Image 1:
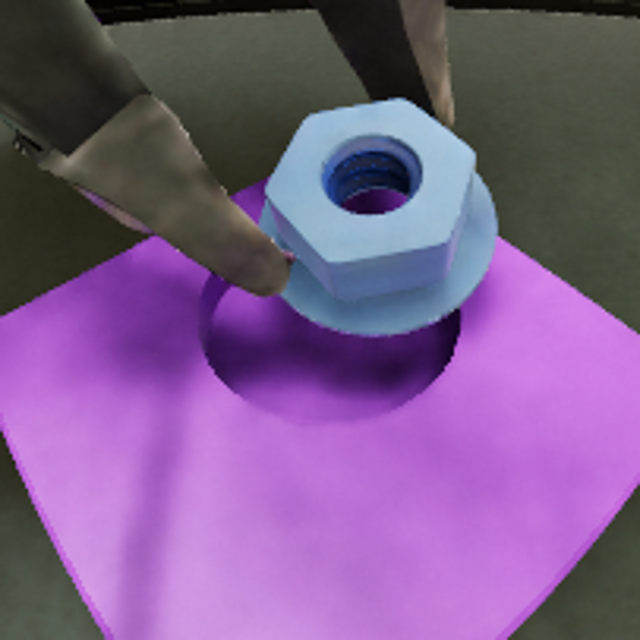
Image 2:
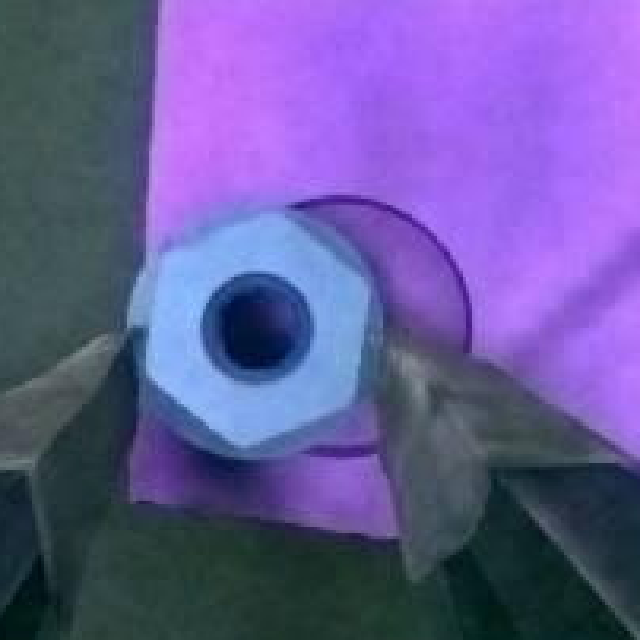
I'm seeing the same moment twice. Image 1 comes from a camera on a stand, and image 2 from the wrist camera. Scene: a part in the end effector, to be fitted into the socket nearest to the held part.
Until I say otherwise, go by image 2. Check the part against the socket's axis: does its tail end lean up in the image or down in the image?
up
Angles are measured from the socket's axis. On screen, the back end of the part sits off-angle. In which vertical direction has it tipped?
Up
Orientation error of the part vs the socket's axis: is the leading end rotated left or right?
left
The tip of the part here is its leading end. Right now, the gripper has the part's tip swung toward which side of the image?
Left
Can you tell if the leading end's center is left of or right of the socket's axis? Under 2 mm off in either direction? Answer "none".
left
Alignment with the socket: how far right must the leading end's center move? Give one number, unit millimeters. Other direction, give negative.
9.6
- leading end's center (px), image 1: (377, 226)
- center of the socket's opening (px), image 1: (328, 304)
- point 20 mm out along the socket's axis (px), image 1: (326, 200)
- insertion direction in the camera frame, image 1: [0.06, 0.76, 0.65]
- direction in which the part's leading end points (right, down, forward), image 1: [0.17, 0.59, 0.79]
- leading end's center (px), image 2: (256, 330)
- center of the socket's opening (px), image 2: (335, 328)
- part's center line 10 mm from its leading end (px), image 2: (258, 329)
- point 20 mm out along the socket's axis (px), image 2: (319, 339)
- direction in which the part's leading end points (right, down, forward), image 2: [-0.06, 0.03, 1.00]
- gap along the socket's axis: 9.2 mm
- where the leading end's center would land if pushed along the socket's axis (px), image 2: (270, 327)
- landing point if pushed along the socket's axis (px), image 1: (374, 269)
